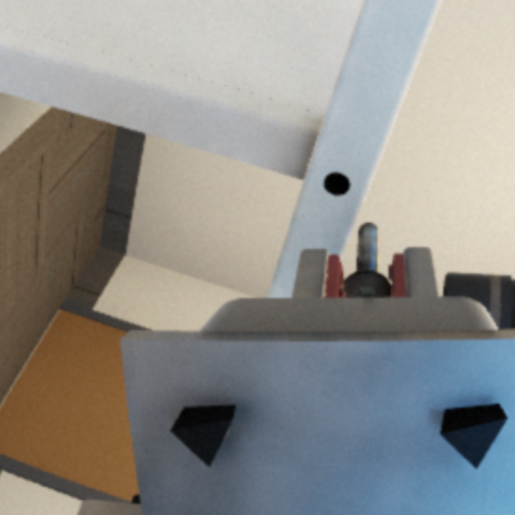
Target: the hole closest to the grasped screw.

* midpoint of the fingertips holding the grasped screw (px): [366, 286]
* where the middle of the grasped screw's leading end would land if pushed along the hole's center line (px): [370, 214]

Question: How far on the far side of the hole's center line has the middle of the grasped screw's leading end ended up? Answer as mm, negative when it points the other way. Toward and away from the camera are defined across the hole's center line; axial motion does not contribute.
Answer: 6.5

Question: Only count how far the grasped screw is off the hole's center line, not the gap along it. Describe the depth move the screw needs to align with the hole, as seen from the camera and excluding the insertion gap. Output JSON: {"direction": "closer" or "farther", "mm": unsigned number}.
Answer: {"direction": "closer", "mm": 6.5}

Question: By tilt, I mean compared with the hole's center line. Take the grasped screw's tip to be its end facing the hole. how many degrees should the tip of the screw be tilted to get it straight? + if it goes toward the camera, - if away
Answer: +5°

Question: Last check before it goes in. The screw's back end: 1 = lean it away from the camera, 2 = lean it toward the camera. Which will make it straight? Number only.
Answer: 1
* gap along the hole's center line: 6.9 mm
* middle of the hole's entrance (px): [336, 184]

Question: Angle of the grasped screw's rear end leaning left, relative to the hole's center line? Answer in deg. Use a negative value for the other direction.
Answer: -3

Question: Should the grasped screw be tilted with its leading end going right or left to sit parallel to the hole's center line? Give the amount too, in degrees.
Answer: right, 3°
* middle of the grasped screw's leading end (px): [368, 230]
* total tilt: 6°
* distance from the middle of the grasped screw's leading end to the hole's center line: 11.4 mm
